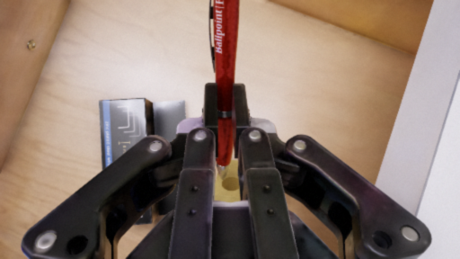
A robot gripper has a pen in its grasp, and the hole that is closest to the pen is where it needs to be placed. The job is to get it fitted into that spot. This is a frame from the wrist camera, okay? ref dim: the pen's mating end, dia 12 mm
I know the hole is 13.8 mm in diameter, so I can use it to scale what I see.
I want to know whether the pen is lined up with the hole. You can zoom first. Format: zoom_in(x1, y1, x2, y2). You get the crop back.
zoom_in(190, 110, 290, 210)
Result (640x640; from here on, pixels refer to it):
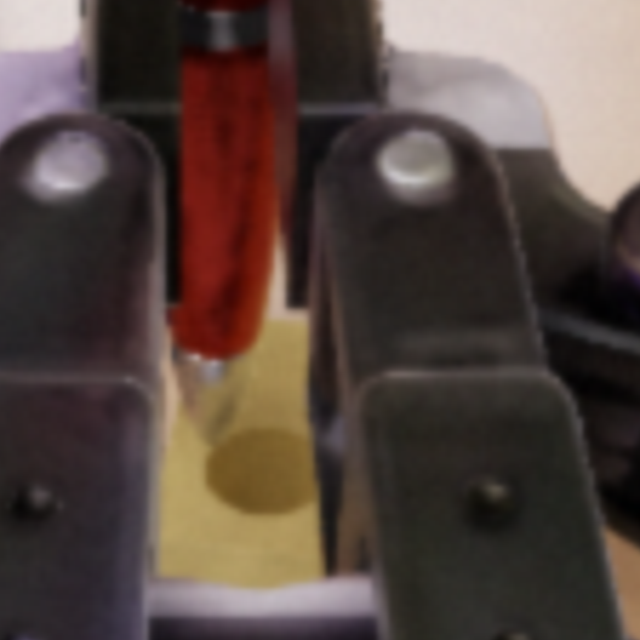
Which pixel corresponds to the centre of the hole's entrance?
(266, 470)
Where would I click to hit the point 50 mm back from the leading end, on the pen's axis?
(220, 42)
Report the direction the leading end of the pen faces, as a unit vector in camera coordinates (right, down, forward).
[-0.03, 0.83, 0.56]
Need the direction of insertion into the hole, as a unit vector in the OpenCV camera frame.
[-0.01, 0.85, 0.53]
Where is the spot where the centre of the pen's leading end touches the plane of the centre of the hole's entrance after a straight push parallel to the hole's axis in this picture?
(213, 452)
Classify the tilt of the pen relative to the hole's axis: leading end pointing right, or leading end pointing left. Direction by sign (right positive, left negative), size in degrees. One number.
-1
